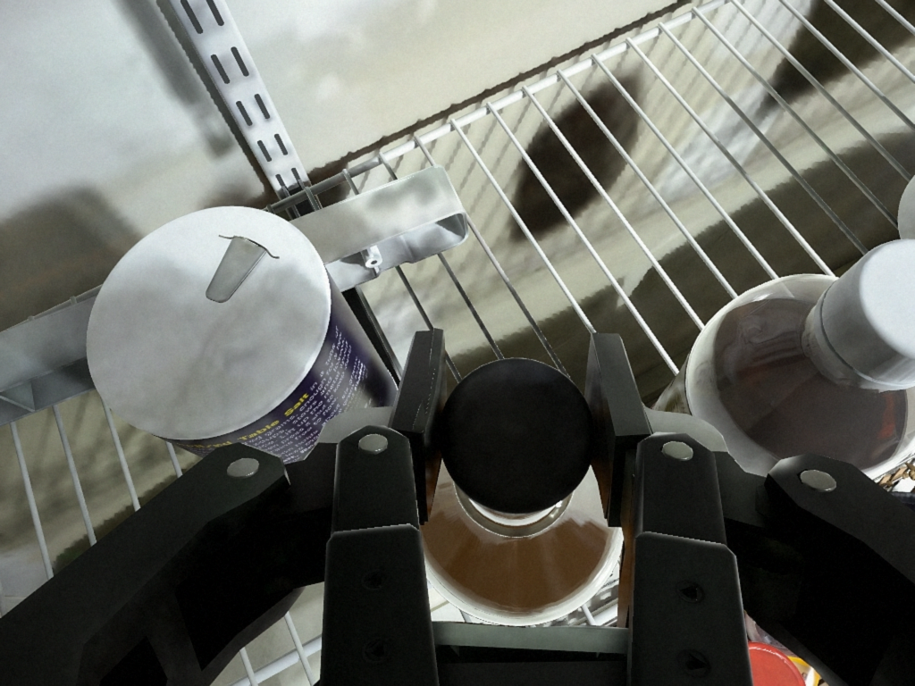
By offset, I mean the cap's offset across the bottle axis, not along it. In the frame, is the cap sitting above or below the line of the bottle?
Above
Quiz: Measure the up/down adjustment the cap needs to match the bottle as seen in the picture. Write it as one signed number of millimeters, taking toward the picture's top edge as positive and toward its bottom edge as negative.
-2.1 mm
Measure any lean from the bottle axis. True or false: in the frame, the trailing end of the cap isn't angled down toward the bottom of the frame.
False
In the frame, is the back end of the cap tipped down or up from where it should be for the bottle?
down
